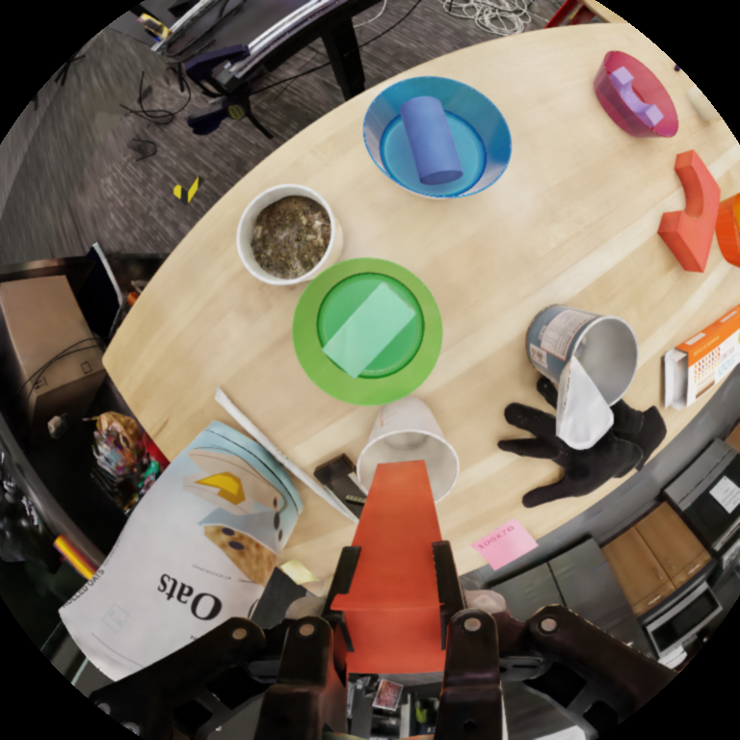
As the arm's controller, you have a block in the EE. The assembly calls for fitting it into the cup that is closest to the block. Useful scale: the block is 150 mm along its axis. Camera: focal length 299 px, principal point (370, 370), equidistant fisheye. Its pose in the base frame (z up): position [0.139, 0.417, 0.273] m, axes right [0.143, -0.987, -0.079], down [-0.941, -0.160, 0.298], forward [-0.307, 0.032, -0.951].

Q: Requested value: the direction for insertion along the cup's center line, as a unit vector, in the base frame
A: [0.00, 0.00, -1.00]
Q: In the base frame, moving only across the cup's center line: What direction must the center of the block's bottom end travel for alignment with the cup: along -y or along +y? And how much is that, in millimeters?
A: 2.9 mm -y
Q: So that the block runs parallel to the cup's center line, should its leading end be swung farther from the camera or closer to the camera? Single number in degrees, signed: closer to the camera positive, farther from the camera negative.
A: 18.0
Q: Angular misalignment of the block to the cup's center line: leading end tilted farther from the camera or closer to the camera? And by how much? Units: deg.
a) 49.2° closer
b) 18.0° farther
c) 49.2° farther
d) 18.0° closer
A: b
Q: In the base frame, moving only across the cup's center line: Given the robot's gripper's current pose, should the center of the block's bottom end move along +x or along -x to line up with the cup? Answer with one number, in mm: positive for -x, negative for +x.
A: -6.0
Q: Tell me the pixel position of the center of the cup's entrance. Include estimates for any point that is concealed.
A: (408, 474)
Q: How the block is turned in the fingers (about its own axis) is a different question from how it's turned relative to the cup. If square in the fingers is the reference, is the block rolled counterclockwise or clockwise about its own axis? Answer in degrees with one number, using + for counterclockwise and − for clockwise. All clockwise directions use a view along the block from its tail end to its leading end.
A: -1.1
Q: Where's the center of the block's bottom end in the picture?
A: (402, 484)
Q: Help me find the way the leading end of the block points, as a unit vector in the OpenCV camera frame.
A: [0.11, 0.01, 0.99]
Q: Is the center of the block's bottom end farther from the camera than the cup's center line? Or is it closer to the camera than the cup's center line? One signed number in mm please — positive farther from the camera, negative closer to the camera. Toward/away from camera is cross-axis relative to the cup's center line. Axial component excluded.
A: 5.2
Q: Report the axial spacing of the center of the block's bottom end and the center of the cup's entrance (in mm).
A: 5.8
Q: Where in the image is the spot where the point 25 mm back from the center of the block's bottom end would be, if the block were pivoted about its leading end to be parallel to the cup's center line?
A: (403, 506)
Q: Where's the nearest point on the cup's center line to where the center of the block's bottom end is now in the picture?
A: (408, 478)
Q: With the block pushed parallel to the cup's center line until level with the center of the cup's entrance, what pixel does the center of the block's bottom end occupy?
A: (402, 479)
